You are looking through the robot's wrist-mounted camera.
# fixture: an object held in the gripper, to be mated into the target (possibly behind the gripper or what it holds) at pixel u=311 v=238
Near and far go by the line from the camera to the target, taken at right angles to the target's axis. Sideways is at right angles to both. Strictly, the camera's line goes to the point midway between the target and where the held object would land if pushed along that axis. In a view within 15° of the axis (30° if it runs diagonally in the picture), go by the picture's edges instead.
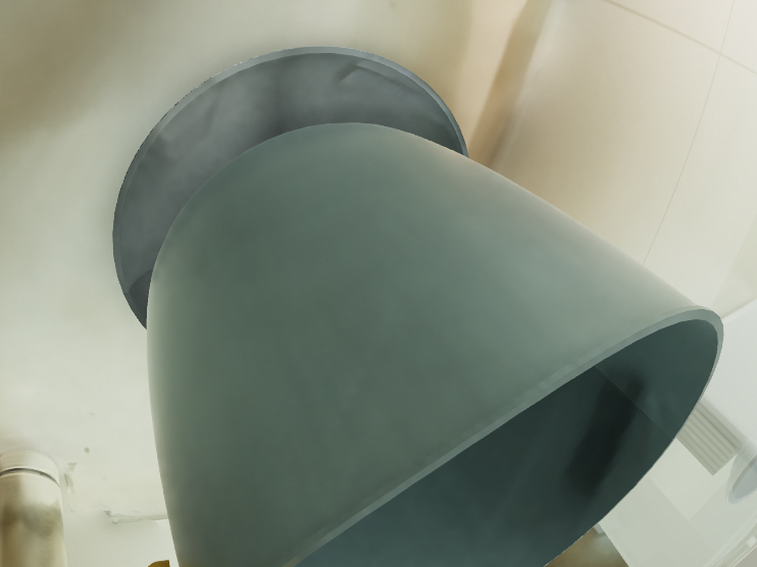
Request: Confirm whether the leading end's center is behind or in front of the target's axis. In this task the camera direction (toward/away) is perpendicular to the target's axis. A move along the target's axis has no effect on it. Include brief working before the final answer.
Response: Leading end at (319, 280), target at (311, 238)
Gap along the axis ≈ 11.8 mm
Pushed straight in, it lands at (310, 266)
Its miss has a component of 22.6 px away from the viewer
Scale that way ≈ 1.66 px/mm
Offset = 22.6 / 1.66 = 13.6 mm
=> Behind
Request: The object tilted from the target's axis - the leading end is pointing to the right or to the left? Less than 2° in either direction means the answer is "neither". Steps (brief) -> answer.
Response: Leading end at (319, 280)
50 mm back along its center line: (367, 353)
If it were straight, that would be at (365, 352)
The difference has a component of 1.4 px to the right
At about 2.57 px/mm, that's 1.4 / 2.57 = 0.5 mm
Its rear end leans asin(0.5 / 50) = 1° that way, so its leading end points to the left
=> neither
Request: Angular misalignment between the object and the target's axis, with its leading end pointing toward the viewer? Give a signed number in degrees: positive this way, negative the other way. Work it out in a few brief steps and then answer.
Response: If it were straight, the object would be seen about 42° from end-on
It's seen about 43° from end-on
Its rear end leans 43 - 42 = 1° away from the viewer, so its leading end points toward the viewer
=> 1
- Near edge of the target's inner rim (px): (212, 84)
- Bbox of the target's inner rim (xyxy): [119, 54, 467, 373]
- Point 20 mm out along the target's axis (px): (327, 262)
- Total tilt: 1°
